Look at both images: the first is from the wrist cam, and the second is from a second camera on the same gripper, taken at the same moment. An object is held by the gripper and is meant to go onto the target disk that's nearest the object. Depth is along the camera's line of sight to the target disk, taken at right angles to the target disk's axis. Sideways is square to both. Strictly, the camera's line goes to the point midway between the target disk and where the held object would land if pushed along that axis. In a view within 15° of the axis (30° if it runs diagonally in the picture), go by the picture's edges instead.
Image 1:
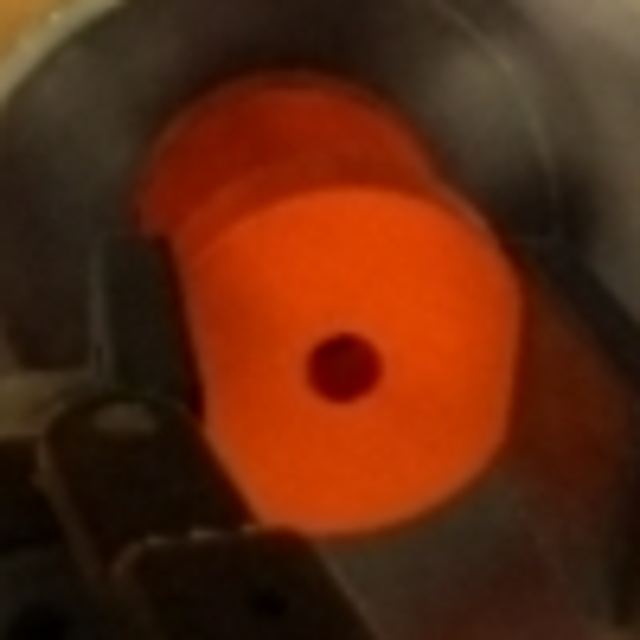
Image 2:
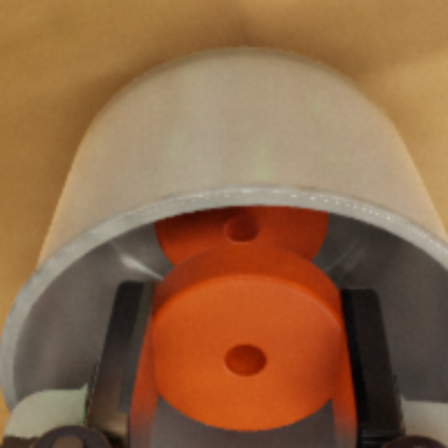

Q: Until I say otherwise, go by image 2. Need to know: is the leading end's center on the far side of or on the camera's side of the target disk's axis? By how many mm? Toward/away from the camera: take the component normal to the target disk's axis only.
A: 0 mm
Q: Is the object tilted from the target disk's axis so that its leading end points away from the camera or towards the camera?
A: Away
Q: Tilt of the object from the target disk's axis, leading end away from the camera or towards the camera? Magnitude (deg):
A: 6.1° away
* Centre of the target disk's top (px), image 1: [293, 242]
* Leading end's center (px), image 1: [324, 323]
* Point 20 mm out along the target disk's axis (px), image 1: [314, 297]
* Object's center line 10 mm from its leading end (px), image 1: [342, 369]
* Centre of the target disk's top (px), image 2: [241, 227]
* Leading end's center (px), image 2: [246, 324]
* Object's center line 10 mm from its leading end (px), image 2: [246, 360]
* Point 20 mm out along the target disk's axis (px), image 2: [244, 292]
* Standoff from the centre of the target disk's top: 29 mm
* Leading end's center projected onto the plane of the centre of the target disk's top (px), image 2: [242, 228]
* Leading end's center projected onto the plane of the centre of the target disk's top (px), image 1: [291, 240]
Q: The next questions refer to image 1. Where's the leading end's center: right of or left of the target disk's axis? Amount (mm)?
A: 0 mm
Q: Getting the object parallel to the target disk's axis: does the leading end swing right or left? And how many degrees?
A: 0.5° right
